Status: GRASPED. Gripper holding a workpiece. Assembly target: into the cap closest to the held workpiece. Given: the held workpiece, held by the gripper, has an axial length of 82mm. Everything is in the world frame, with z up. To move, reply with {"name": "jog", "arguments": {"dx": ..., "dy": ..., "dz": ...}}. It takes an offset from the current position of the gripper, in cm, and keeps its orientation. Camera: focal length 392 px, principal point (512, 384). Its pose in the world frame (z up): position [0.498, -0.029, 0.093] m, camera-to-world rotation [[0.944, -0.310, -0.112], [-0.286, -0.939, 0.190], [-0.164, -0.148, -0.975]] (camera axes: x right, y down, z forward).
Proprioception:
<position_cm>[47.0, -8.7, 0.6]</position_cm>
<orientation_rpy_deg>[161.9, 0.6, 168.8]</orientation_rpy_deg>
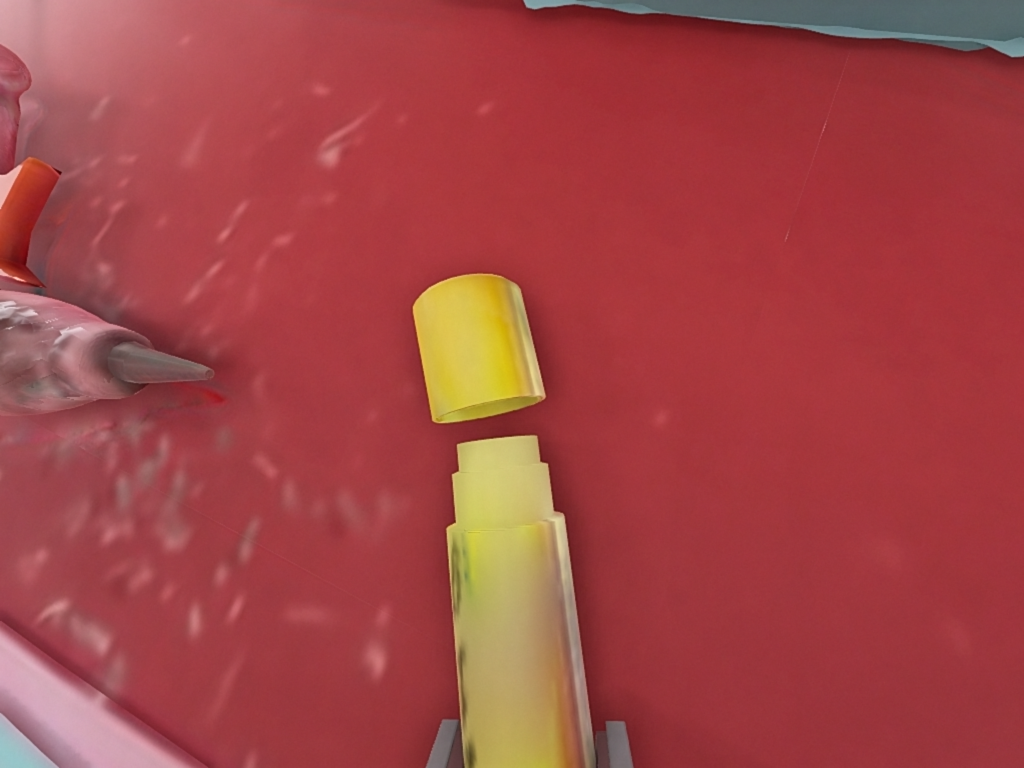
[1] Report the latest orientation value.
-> [161.9, 0.6, 168.8]
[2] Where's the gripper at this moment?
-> [47.0, -8.7, 0.6]
